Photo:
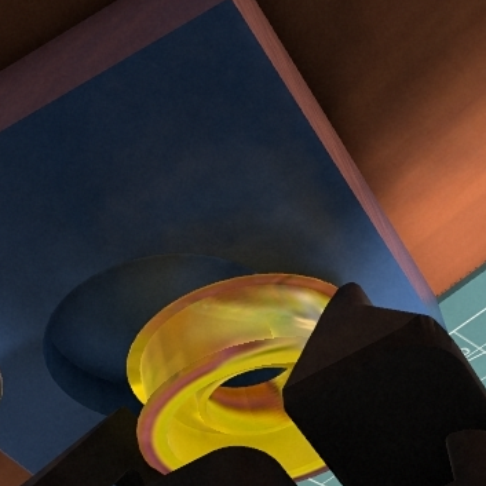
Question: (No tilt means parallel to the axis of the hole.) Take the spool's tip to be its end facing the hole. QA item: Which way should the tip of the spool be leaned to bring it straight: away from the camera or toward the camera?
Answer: The tip should be leaned 4.0° away from the camera.

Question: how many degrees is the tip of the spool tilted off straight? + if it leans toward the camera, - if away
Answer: +4.0°

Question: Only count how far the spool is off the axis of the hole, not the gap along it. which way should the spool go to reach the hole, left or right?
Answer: left

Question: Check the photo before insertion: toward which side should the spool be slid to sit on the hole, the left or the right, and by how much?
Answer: The left, 15.2 mm

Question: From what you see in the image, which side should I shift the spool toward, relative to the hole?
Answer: The left

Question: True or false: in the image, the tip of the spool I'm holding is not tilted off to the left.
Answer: False

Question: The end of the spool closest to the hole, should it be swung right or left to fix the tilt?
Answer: It should be swung right.

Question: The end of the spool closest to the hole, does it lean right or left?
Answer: It leans left.
